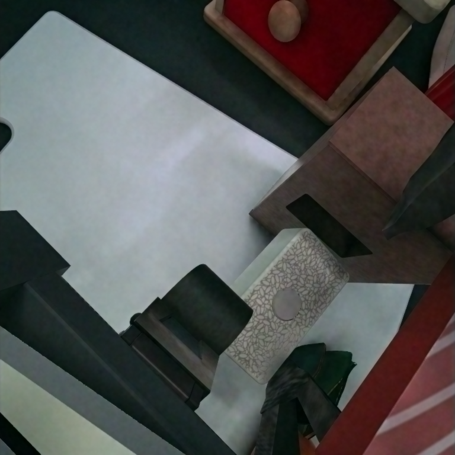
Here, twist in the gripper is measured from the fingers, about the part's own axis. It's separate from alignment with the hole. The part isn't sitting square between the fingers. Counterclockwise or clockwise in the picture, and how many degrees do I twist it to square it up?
Counterclockwise, 11°
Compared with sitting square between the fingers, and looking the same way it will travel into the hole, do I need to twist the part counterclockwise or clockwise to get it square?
counterclockwise
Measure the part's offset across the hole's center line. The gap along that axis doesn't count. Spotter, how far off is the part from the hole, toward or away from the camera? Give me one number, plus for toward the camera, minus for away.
-9.7 mm
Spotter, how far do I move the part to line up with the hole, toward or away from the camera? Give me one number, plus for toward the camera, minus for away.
+9.7 mm
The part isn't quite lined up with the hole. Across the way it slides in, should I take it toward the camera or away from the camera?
toward
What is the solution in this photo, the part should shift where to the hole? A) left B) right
A
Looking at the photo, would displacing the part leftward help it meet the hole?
Yes
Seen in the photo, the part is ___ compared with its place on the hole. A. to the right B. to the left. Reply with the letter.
A
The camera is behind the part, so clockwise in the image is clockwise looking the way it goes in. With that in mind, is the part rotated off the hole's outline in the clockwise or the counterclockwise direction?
It's rotated off in the clockwise direction.
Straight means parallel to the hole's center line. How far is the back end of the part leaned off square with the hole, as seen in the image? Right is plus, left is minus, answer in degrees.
-2°
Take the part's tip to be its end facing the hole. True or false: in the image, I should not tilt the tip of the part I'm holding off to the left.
False
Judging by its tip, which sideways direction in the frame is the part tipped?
Right
